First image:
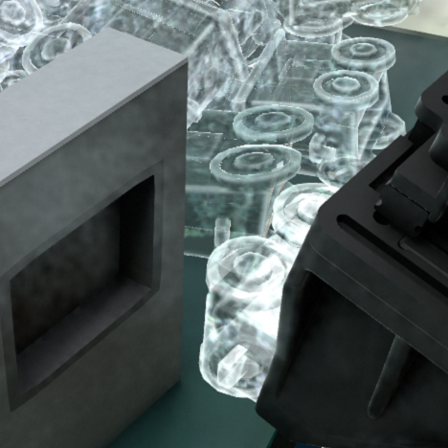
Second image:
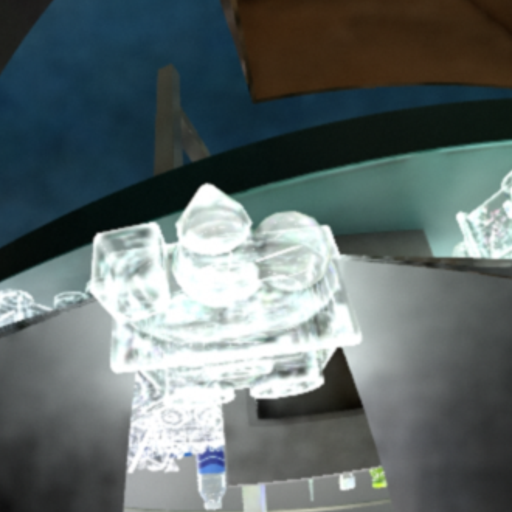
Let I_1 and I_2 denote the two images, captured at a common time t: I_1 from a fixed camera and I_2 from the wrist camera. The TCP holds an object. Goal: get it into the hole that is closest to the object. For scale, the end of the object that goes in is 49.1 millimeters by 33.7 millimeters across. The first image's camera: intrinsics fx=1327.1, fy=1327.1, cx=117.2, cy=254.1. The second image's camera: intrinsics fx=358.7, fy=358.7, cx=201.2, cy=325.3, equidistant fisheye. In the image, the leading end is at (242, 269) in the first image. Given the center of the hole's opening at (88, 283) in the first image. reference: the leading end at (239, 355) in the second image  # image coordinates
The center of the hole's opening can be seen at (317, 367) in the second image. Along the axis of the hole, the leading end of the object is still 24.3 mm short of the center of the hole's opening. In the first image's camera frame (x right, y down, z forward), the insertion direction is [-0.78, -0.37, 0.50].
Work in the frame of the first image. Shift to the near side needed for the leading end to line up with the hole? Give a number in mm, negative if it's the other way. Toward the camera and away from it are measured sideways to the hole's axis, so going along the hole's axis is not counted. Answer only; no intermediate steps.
23.2

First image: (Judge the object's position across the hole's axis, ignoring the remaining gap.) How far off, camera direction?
23.2 mm too far from the camera.

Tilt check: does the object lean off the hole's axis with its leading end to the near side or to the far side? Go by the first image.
near side

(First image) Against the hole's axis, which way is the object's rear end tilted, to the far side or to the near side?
far side

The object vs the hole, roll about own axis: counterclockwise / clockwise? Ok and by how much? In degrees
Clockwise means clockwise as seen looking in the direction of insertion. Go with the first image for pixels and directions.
2° counterclockwise

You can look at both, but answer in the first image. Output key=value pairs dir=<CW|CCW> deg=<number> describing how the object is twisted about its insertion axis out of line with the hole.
dir=CCW deg=2

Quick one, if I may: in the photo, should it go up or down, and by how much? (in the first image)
Down, 19.3 mm

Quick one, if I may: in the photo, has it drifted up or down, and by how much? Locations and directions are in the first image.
Up, 19.3 mm

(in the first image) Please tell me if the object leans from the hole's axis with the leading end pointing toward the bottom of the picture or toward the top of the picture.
up

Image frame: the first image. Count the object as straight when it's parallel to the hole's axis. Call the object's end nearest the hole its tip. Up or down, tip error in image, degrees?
Up 3°
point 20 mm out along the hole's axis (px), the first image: (154, 316)
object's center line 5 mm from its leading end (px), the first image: (259, 278)
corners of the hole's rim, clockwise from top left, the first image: (9, 277), (154, 170), (154, 289), (18, 400)
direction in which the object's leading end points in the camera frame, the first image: [-0.78, -0.43, 0.45]
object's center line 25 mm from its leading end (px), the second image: (231, 327)
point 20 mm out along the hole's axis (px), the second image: (325, 355)
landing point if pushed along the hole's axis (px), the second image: (243, 370)
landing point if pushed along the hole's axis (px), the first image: (163, 233)
